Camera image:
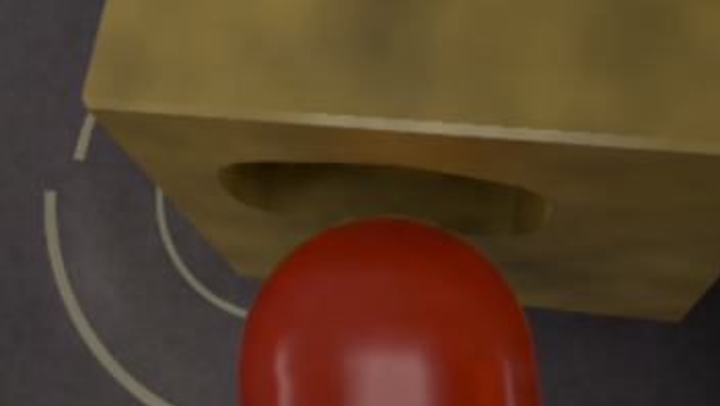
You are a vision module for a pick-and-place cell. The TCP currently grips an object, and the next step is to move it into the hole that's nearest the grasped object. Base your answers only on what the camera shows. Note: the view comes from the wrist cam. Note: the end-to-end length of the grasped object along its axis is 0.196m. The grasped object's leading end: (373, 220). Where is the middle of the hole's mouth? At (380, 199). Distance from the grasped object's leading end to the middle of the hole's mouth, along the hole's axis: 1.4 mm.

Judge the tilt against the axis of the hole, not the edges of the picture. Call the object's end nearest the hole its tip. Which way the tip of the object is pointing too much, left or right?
It points too much to the left.
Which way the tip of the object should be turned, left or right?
It should be turned to the right.
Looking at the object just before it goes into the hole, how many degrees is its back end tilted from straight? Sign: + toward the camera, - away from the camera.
-1.6°
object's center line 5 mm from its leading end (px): (379, 292)
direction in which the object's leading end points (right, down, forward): [-0.06, -0.94, 0.35]
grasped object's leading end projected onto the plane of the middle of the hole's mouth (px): (376, 200)
